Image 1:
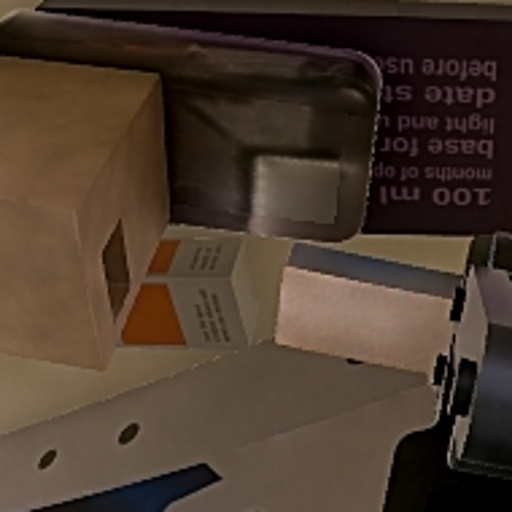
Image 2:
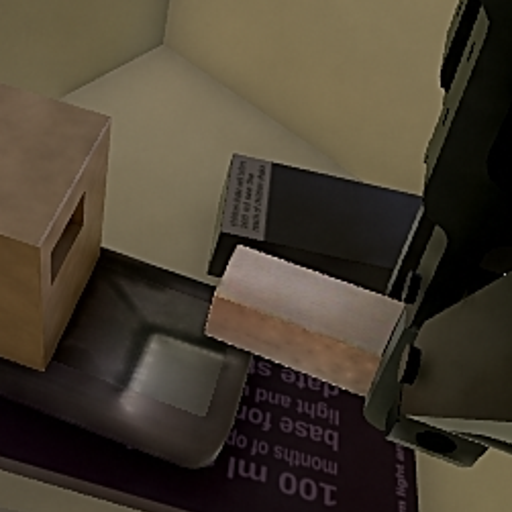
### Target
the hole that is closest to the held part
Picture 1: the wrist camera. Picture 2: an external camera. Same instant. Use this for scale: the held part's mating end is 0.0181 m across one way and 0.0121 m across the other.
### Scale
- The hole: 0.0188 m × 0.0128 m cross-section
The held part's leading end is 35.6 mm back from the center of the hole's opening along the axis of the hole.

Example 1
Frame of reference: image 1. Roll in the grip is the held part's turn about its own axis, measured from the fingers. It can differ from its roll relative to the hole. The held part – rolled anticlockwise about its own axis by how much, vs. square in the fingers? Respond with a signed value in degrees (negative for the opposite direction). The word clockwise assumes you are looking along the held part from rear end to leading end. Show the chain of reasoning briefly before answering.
Across its leading end, its midline runs from (279, 329) to (289, 252)
Square in the fingers, that would run from (280, 325) to (287, 255)
So it's rolled about 10° clockwise
=> -10

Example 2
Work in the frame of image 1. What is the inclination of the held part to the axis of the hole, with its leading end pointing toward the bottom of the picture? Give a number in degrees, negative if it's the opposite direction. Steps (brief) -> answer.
Leading end at (284, 291)
30 mm back along its center line: (430, 321)
If it were straight, that would be at (432, 304)
The difference has a component of 17.2 px toward the bottom of the picture
At about 4.93 px/mm, that's 17.2 / 4.93 = 3.5 mm
Its rear end leans asin(3.5 / 30) = 7° that way, so its leading end points toward the top of the picture
=> -7

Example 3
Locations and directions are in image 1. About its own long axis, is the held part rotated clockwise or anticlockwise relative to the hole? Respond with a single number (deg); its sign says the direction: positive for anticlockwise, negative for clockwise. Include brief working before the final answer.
Across its leading end, its midline runs from (279, 329) to (289, 252)
Matched to the hole, that would run from (281, 323) to (287, 257)
So it's rolled about 12° clockwise
=> -12
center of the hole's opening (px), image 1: (116, 271)
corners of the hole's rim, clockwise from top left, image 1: (120, 216), (131, 286), (114, 325), (101, 253)
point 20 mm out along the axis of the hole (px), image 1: (209, 283)
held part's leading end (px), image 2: (221, 287)
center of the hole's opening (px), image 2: (68, 238)
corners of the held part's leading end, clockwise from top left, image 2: (237, 242), (227, 281), (203, 334), (213, 294)
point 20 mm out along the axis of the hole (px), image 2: (152, 266)
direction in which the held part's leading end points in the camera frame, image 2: [-0.92, -0.31, 0.23]
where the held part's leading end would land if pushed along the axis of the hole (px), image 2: (68, 236)
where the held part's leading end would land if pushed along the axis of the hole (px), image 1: (116, 271)
